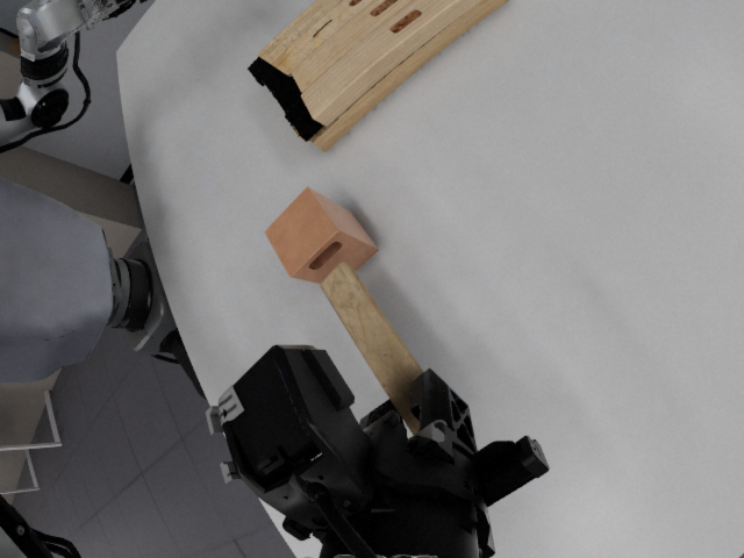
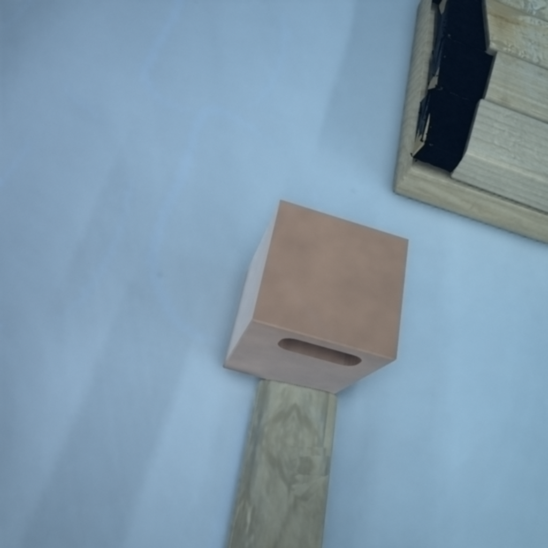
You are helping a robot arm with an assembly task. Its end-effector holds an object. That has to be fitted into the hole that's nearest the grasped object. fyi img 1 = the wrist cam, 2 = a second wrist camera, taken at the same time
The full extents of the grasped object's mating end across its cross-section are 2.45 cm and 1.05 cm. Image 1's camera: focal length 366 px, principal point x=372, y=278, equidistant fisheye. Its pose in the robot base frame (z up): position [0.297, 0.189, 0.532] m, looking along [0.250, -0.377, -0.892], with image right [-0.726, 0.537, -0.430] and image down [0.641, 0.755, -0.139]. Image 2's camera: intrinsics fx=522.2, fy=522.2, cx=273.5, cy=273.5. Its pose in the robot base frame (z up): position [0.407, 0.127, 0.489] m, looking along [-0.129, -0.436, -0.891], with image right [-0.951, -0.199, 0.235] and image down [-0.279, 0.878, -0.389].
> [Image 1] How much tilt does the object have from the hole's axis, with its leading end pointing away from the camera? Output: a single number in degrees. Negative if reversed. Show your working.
If it were straight, the object would be seen about 64° from end-on
It's seen about 59° from end-on
Its rear end leans 64 - 59 = 5° closer to the camera, so its leading end points farther from the camera
Answer: 5
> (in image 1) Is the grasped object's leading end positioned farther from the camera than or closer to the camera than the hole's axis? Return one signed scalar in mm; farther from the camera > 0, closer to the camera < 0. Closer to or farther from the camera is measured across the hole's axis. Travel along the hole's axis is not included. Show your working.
Image 1: leading end at x=334, y=274, hole at x=325, y=256
Image 2: leading end at x=297, y=389, hole at x=319, y=352
Let g be the gap along the axis, d the offset away from image 1's camera, and s the offset to the right in image 1
s ≈ -1.9 mm
In image 1 it looks 12.8 mm out along the axis: 0.87 g + 0.49 d = 12.8
In image 2 it looks -4.6 mm across the axis (right is positive): -0.58 d + 0.81 s = -4.6
Solving: g = 11.7 mm, d = 5.3 mm
Answer: 5.3
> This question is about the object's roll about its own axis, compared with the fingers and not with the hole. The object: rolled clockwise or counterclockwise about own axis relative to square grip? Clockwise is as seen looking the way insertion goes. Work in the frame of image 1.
Counterclockwise
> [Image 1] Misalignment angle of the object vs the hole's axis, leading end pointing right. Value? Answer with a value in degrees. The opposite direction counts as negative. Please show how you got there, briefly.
Leading end at x=334, y=274
50 mm back along its center line: x=374, y=337
If it were straight, that would be at x=376, y=338
The difference has a component of 1.2 px left
At about 1.72 px/mm, that's 1.2 / 1.72 = 0.7 mm
Its rear end leans asin(0.7 / 50) = 1° that way, so its leading end points right
Answer: 1
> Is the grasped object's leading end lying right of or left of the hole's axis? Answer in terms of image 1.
Left
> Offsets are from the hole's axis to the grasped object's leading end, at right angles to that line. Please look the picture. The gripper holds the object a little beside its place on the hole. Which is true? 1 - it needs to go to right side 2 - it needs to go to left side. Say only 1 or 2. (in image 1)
1
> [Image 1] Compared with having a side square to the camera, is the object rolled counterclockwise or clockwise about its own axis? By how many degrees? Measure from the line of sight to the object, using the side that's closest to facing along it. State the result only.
Counterclockwise, 27 degrees
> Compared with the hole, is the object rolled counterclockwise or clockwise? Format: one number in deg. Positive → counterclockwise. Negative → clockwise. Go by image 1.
6
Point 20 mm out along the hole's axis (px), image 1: x=341, y=279
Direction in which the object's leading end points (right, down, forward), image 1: [-0.51, -0.73, 0.45]
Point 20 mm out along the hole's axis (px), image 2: x=308, y=417
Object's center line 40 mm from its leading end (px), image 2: x=275, y=534
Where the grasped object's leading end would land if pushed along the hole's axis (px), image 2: x=304, y=353
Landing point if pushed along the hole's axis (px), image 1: x=325, y=261
